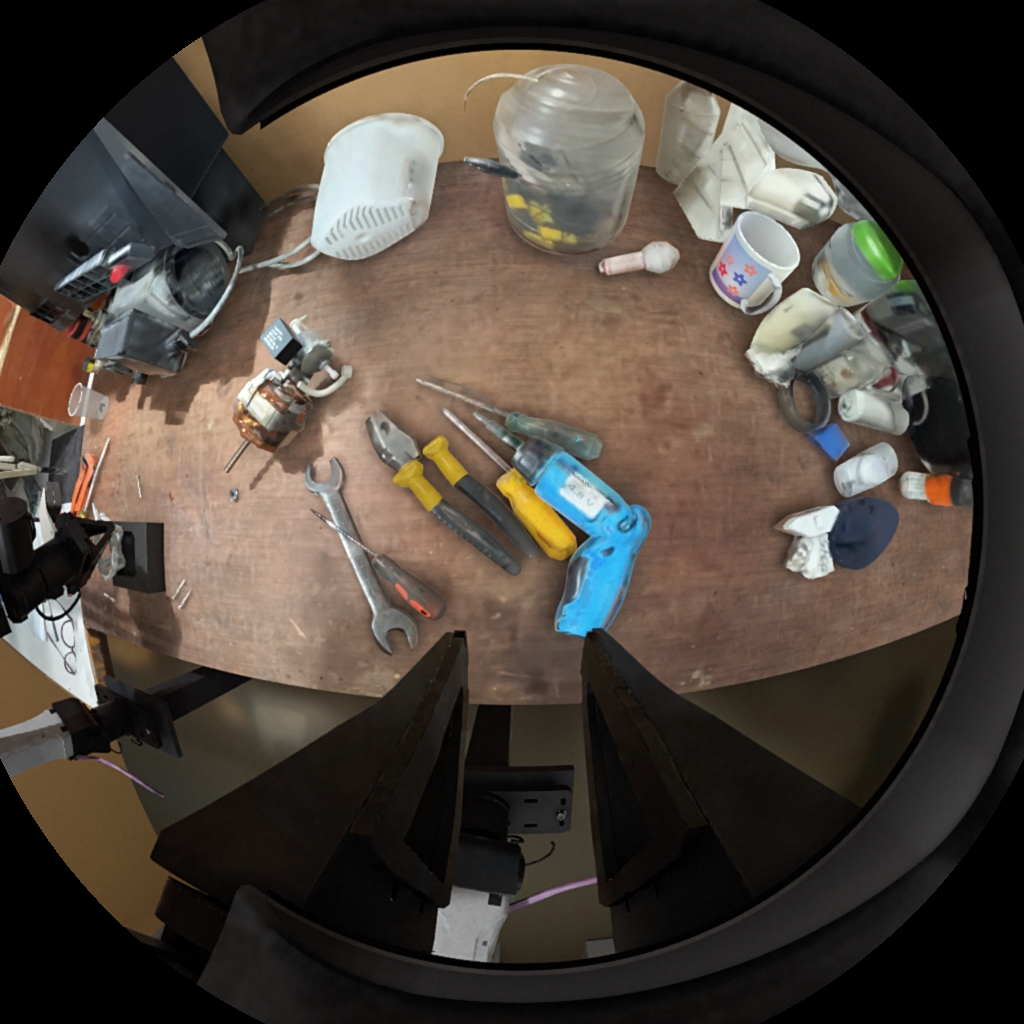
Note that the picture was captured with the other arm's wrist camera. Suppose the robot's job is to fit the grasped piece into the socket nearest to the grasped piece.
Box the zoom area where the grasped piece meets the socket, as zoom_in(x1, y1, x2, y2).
zoom_in(70, 500, 180, 610)
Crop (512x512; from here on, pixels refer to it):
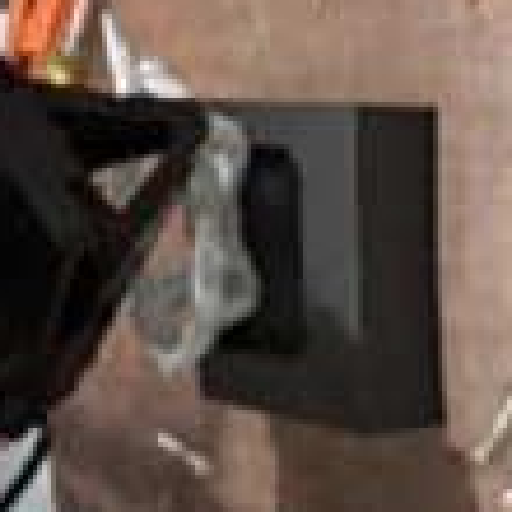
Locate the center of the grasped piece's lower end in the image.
(221, 213)
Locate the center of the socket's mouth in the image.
(252, 251)
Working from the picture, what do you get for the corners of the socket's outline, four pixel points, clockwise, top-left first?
(204, 141), (300, 147), (307, 368), (210, 348)
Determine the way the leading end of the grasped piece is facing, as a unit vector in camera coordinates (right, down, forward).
[0.15, -0.03, 0.99]
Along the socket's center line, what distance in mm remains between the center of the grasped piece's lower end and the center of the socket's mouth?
7.6 mm
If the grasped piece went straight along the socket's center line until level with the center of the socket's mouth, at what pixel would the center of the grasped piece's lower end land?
(238, 213)
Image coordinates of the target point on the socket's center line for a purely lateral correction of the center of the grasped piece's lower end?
(235, 252)
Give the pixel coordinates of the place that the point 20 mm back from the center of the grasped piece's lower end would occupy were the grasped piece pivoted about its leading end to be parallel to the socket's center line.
(175, 215)
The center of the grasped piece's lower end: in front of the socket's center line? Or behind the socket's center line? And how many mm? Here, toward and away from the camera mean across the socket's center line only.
Can't tell exactly from this view: probably between 2.0 mm in front and 12.0 mm behind. A closer look or another angle would help.
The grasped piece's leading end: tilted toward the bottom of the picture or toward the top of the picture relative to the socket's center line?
up
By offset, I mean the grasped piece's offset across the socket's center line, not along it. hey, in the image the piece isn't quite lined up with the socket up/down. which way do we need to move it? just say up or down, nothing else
down
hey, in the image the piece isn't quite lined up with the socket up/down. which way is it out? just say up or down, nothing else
up
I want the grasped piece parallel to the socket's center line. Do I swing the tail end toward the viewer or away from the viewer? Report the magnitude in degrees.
toward, 8 degrees
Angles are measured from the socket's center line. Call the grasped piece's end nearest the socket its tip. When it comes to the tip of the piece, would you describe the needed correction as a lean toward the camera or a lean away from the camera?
Away
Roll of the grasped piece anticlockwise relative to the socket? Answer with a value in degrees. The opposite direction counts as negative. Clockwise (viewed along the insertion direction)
0
